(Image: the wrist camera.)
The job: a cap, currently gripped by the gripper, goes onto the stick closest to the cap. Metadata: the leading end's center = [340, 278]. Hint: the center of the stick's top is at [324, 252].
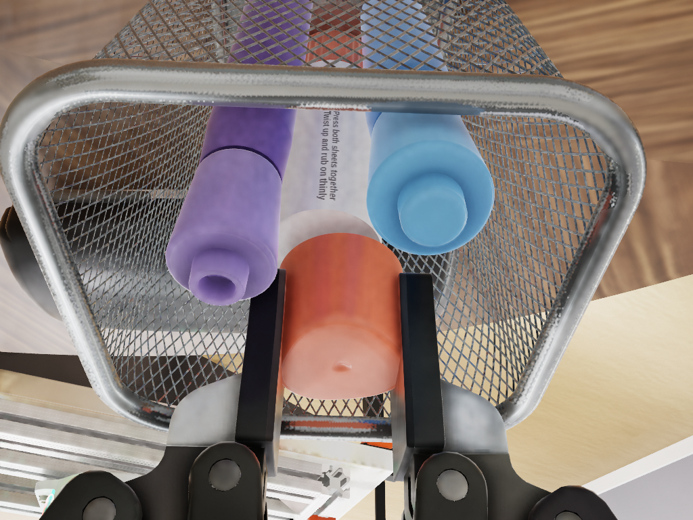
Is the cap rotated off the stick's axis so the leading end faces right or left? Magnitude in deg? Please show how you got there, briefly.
Leading end at [340, 278]
20 mm back along its center line: [341, 348]
If it were straight, that would be at [338, 351]
The difference has a component of 2.4 px right
At about 4.92 px/mm, that's 2.4 / 4.92 = 0.5 mm
Its tail end leans asin(0.5 / 20) = 1° that way, so its leading end points left
=> 1° left
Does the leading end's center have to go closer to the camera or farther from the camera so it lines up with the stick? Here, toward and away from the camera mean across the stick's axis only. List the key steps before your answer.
Leading end at [340, 278], stick at [324, 252]
Gap along the axis ≈ 5.5 mm
Pushed straight on, it lands at [341, 260]
Its miss has a component of 7.7 px farther from the camera
Scale that way ≈ 3.04 px/mm
Offset = 7.7 / 3.04 = 2.5 mm
=> closer
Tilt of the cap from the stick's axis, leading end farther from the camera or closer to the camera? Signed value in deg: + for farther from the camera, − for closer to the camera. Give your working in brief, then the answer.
If it were straight, the cap would be seen about 48° from end-on
It's seen about 46° from end-on
Its tail end leans 48 - 46 = 2° closer to the camera, so its leading end points farther from the camera
=> +2
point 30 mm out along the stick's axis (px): [318, 361]
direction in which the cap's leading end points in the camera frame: [-0.01, -0.70, 0.72]
